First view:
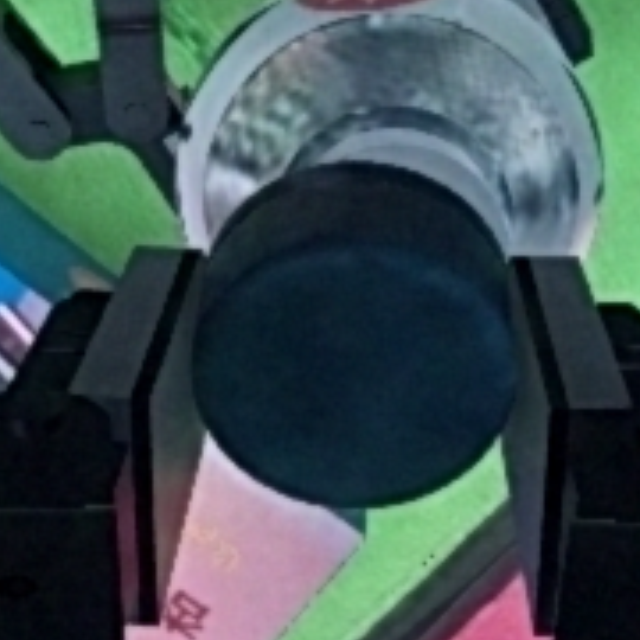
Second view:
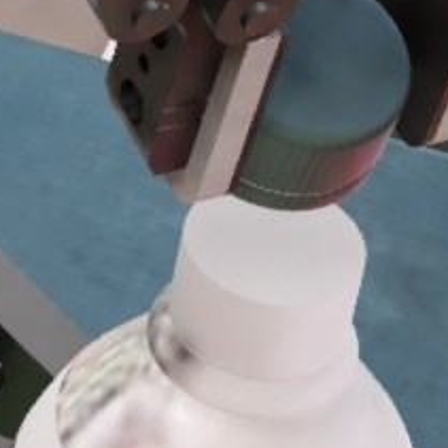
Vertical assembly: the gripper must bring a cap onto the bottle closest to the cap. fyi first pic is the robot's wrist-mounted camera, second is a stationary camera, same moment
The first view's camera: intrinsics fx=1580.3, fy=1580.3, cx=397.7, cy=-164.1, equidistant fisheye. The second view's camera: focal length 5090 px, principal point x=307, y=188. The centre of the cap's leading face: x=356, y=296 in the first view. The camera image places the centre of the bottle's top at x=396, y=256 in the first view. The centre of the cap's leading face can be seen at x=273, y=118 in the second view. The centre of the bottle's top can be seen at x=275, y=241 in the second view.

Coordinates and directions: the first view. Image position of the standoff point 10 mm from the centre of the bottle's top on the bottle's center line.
x=397, y=273
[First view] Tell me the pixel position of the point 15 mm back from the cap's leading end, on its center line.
x=353, y=375
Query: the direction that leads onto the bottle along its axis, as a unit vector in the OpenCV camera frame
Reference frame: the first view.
[-0.02, 0.07, 1.00]
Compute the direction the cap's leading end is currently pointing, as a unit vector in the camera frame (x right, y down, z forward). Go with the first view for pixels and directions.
[-0.01, -0.24, 0.97]
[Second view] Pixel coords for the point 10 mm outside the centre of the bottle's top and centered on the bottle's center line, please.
x=286, y=190
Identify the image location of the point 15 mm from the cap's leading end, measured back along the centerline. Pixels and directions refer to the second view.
x=304, y=60
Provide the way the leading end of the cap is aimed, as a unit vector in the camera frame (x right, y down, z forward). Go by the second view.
[-0.30, 0.52, 0.80]
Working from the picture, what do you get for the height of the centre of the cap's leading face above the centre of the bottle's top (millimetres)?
24.4 mm
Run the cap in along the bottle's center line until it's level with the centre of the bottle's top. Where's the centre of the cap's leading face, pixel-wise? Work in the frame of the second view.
x=246, y=246
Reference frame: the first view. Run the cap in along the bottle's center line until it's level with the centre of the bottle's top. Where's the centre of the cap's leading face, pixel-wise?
x=357, y=250
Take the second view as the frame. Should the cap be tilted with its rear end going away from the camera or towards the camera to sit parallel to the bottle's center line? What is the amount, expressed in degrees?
Away, 14 degrees
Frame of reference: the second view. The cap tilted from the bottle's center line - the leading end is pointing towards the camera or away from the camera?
Away
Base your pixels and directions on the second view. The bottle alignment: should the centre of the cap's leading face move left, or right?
Right
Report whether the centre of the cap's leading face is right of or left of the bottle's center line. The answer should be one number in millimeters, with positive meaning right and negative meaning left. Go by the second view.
-3.9
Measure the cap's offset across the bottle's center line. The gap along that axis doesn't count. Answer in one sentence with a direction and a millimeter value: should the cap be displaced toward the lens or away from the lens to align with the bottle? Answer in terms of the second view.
It should be displaced 2.3 mm away from the lens.
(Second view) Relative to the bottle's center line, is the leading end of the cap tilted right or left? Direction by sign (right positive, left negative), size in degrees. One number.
-10
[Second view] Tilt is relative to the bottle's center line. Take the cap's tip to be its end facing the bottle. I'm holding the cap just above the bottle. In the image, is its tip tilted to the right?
No
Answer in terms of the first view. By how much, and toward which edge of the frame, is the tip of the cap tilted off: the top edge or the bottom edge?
18° toward the top edge
